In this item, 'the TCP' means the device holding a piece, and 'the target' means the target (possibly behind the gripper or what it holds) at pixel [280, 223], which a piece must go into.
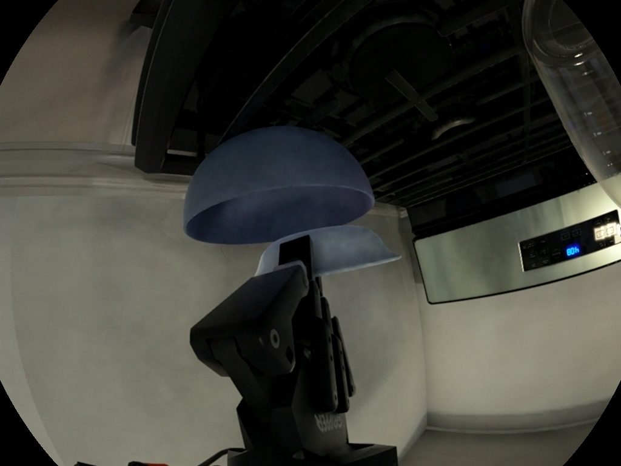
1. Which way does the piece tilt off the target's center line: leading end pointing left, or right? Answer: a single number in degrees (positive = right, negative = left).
0
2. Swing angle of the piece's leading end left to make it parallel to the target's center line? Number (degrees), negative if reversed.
0
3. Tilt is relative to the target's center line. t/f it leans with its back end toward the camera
false
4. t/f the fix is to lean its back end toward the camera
true
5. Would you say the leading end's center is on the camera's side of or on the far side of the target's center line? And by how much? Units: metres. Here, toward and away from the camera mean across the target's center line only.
Unclear from this view: probably between 0.0040 m to the camera's side and 0.0110 m to the far side. A closer look or another angle would help.
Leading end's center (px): (317,234)
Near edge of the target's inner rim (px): (264,190)
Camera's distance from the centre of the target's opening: 21.0 cm
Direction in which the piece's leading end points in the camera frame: [-0.17, -0.97, 0.15]
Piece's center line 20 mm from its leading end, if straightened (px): (321,256)
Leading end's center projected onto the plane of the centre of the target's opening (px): (314,219)
